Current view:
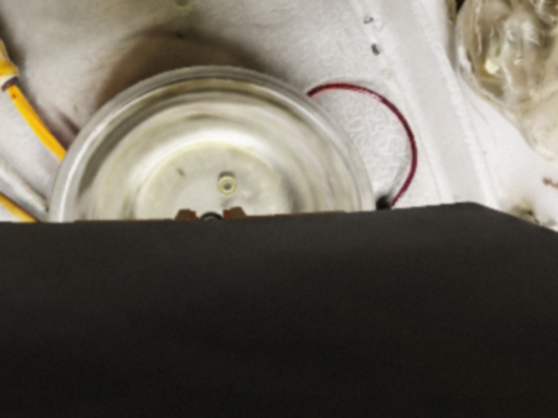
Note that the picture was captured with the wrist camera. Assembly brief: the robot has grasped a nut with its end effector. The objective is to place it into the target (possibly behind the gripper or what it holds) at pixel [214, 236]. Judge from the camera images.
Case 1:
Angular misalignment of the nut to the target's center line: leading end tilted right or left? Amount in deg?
Unclear from this view: probably between 25° left and 55° right. I'd look again from closer, or from another side.
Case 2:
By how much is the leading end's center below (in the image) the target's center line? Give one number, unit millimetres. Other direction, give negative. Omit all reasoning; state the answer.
-7
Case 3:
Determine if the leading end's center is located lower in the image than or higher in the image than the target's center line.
higher
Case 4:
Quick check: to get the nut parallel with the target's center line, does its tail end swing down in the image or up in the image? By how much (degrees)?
Unclear from this view: probably between 22° up and 58° down. I'd look again from closer, or from another side.
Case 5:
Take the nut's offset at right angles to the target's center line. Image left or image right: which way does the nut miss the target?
Image left
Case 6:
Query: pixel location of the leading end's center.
(210, 223)
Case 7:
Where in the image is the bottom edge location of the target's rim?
(212, 378)
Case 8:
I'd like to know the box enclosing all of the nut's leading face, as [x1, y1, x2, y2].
[197, 210, 224, 235]
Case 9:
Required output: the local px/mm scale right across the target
2.4
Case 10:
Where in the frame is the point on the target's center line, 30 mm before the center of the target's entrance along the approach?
(216, 250)
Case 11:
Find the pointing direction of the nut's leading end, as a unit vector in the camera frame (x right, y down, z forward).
[0.03, -0.09, 1.00]
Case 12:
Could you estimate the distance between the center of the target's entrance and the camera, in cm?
17.5 cm
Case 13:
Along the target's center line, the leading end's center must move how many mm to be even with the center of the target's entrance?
Hard to tell from nearly end-on: probably 6 to 25 mm. A side view would settle it.
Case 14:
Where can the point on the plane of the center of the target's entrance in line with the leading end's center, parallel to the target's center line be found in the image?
(210, 220)
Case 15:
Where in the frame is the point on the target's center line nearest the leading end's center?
(215, 240)
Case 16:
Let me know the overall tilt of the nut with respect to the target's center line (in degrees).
8
